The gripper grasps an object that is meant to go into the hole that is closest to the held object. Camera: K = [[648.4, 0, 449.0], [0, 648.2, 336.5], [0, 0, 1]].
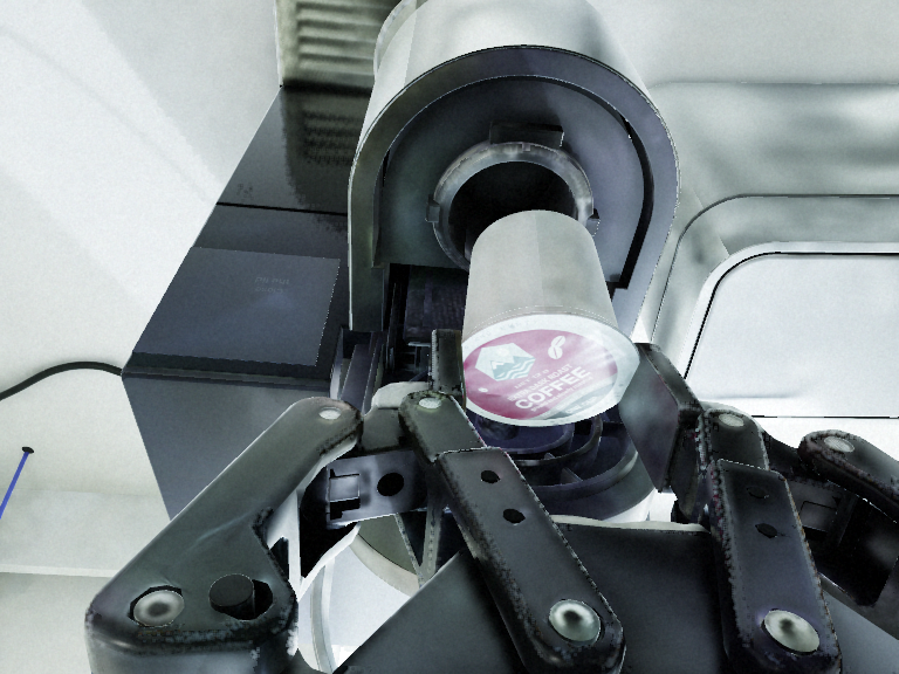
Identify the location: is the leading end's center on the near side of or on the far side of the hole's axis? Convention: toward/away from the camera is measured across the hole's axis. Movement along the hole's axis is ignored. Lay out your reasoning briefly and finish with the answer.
Leading end at (532, 256), hole at (512, 221)
Gap along the axis ≈ 36.9 mm
Pushed straight in, it lands at (523, 195)
Its miss has a component of 23.9 px to the near side
Scale that way ≈ 2.49 px/mm
Offset = 23.9 / 2.49 = 9.6 mm
Final answer: near side
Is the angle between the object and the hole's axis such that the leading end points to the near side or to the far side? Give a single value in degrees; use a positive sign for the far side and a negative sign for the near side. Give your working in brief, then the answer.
If it were straight, the object would be seen about 35° from end-on
It's seen about 44° from end-on
Its back end leans 44 - 35 = 9° to the far side, so its leading end points to the near side
Final answer: -9
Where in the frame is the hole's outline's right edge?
(578, 211)
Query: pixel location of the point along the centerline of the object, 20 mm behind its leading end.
(536, 305)
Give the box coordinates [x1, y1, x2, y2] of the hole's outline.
[449, 162, 577, 273]
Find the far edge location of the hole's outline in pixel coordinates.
(519, 273)
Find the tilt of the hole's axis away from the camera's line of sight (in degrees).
32
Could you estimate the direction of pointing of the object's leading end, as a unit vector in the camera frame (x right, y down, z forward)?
[0.03, -0.78, 0.63]
